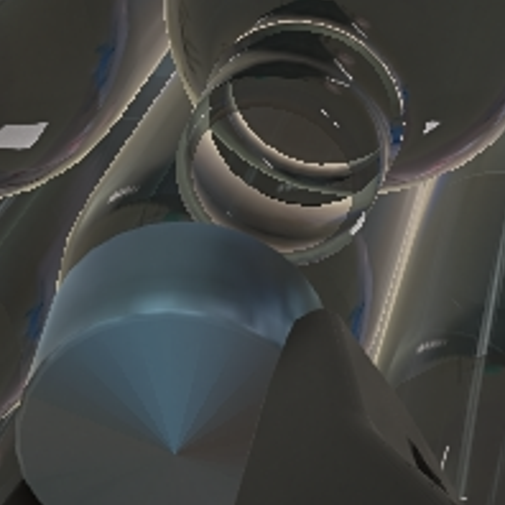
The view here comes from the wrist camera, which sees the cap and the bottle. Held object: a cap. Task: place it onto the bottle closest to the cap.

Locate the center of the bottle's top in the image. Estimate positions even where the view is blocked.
(270, 182)
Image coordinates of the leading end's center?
(187, 351)
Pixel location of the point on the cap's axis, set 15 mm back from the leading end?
(176, 440)
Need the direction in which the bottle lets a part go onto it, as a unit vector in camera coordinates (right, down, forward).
[0.30, -0.60, 0.74]
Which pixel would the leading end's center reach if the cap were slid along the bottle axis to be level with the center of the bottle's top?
(276, 167)
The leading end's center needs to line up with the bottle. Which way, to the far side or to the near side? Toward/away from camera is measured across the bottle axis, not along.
Far side
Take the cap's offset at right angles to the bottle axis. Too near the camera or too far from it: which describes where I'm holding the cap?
Too near the camera.
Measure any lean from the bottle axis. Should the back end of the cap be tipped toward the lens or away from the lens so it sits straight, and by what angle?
Away from the lens, 12°
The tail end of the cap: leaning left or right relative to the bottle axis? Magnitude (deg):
Right, 10 degrees
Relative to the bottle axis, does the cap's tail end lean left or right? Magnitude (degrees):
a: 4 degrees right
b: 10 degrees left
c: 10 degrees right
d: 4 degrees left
c
